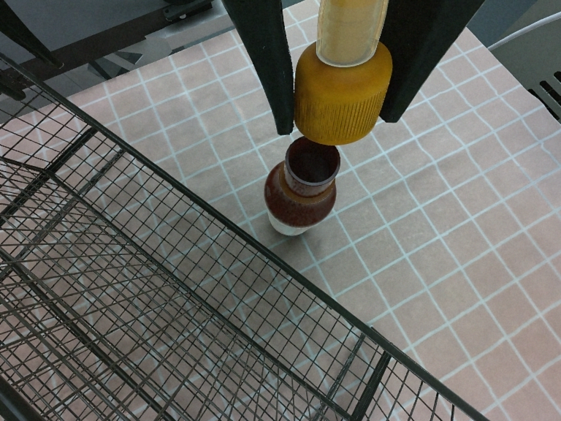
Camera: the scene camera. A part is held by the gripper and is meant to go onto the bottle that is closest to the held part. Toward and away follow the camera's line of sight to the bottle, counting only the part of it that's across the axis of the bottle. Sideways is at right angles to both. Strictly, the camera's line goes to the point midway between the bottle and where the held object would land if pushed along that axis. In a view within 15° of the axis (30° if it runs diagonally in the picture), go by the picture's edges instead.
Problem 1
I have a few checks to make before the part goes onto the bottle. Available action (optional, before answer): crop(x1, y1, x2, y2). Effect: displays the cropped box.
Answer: crop(200, 0, 510, 310)
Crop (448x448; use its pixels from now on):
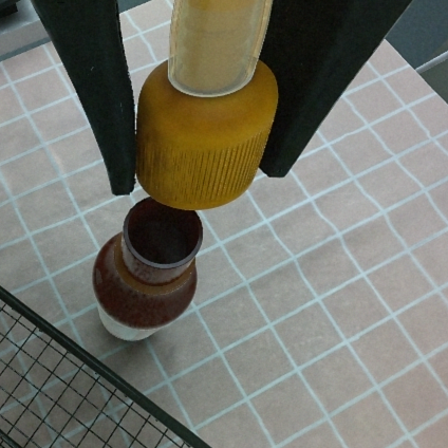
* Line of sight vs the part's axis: 51°

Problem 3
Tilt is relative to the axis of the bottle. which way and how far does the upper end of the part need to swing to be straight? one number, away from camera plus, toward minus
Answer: -9°

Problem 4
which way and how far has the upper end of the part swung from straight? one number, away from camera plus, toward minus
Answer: +9°

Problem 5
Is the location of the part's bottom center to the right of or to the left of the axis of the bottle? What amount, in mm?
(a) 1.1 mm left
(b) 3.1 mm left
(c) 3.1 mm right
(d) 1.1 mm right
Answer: d

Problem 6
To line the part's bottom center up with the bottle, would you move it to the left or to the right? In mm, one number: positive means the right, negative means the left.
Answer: -1.1
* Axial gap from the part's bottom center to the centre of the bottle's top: 8.9 mm
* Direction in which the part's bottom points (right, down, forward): [0.10, 0.40, 0.91]
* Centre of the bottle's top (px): [163, 230]
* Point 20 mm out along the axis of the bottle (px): [179, 188]
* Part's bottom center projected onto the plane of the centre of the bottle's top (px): [185, 186]
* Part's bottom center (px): [193, 166]

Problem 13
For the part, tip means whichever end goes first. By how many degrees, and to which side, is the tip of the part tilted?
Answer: 11° to the right

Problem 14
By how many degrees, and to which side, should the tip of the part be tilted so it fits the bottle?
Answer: 11° to the left

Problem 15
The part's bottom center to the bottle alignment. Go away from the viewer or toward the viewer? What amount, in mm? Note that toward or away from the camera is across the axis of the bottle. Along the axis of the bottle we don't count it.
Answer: 16.5 mm toward

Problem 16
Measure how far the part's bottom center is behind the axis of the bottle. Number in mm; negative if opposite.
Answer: 16.5
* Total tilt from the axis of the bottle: 14°
